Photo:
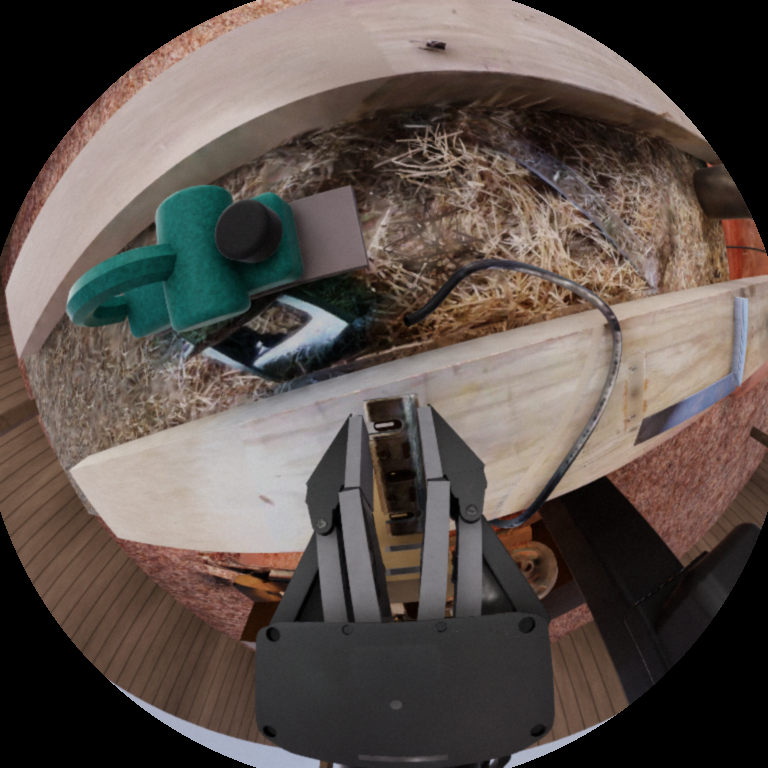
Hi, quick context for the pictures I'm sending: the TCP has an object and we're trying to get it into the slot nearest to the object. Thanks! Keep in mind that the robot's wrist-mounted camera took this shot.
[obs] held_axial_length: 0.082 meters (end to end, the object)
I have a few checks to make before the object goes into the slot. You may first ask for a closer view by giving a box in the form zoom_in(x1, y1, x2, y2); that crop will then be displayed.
zoom_in(310, 390, 530, 610)
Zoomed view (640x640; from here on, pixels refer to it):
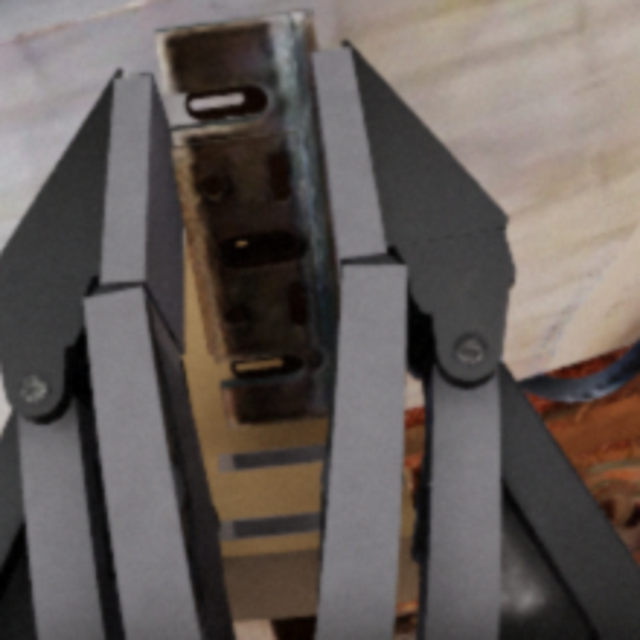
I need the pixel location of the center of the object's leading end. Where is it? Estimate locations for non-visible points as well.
(293, 418)
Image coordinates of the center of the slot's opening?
(300, 455)
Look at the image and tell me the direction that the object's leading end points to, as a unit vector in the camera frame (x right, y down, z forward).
[0.15, 0.98, 0.13]
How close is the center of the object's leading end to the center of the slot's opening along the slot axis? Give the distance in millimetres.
8.8 mm
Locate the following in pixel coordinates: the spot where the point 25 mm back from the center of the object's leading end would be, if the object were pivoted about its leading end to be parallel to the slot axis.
(280, 330)
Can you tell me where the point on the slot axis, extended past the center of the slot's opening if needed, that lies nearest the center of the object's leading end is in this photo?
(296, 428)
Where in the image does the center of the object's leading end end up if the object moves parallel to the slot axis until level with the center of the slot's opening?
(298, 445)
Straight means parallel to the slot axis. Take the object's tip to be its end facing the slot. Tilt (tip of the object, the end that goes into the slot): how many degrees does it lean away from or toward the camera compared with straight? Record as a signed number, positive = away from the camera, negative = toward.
-10.0°
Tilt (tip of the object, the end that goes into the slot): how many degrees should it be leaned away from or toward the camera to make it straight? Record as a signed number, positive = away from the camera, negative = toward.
10.0°
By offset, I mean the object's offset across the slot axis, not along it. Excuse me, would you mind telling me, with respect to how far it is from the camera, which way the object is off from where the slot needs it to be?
Too far from the camera
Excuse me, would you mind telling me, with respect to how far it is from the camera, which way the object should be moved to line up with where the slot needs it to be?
Nearer the camera
